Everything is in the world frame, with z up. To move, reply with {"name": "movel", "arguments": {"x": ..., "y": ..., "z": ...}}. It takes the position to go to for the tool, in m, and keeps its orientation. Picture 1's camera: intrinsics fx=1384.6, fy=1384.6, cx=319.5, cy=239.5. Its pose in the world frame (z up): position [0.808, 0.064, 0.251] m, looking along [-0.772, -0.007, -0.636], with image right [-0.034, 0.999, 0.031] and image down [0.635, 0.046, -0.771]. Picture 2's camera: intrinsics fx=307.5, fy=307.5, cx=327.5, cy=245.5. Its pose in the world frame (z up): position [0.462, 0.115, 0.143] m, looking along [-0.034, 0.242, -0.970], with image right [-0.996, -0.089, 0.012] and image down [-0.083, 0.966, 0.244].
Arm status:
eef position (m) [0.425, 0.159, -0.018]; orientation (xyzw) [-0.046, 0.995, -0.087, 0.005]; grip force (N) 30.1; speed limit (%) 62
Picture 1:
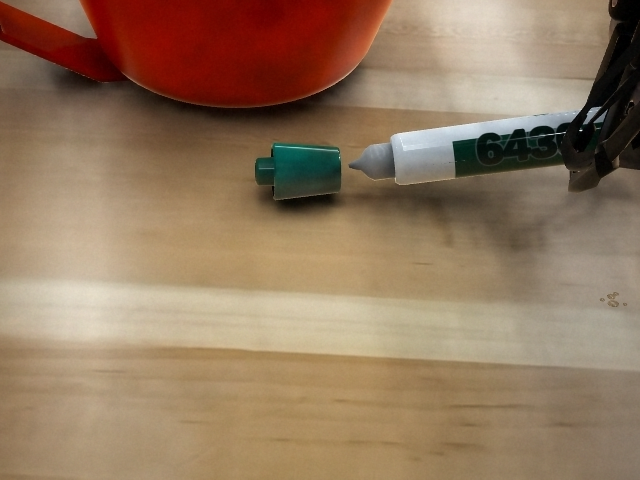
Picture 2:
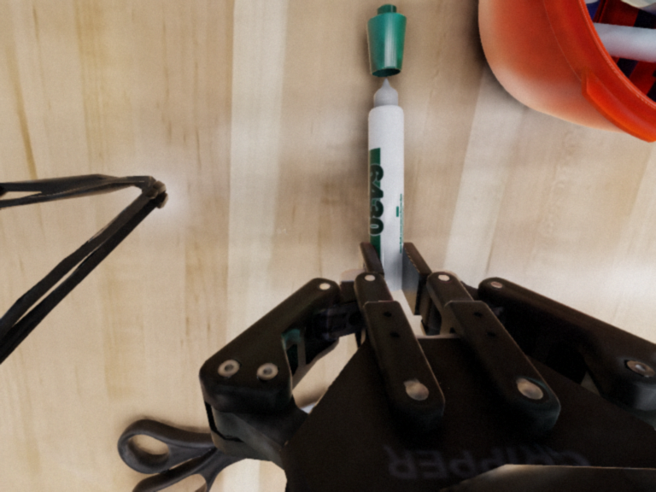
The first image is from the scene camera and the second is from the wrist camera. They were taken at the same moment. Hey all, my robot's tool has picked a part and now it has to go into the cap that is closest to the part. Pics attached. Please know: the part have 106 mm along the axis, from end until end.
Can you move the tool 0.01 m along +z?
{"name": "movel", "arguments": {"x": 0.425, "y": 0.159, "z": -0.008}}
